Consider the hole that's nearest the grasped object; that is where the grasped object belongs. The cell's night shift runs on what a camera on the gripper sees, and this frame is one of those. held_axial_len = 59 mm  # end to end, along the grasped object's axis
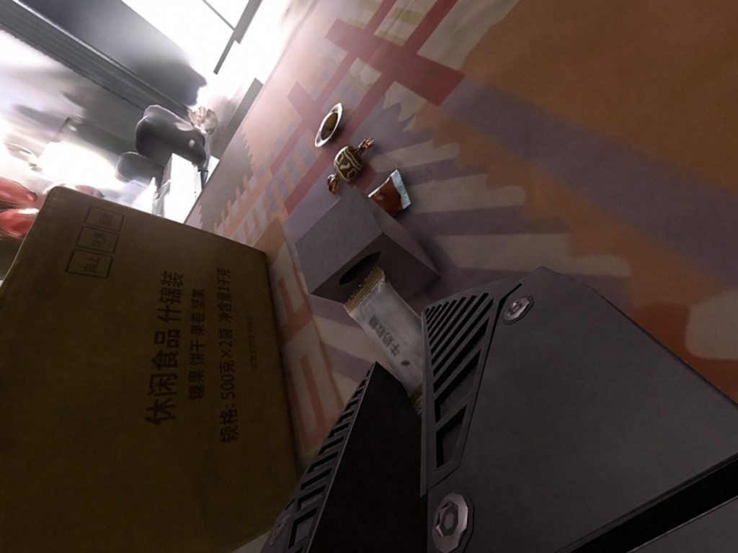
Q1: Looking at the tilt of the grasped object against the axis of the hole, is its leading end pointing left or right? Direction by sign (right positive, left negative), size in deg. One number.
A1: -14.0

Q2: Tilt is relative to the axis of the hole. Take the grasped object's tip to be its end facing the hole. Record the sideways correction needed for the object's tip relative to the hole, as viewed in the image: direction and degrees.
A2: Right, 14.0°

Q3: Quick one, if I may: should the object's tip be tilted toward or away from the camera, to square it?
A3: Toward

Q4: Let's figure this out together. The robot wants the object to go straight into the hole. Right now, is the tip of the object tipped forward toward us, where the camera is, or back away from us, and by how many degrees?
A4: Back away from us, 3.9 degrees.

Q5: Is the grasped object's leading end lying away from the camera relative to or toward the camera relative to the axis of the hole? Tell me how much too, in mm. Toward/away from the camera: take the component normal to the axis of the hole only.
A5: Away, 6.0 mm
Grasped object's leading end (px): (359, 285)
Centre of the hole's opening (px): (359, 269)
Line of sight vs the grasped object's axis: 55.9°
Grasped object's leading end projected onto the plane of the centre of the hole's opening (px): (356, 278)
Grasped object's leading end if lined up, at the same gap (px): (362, 276)
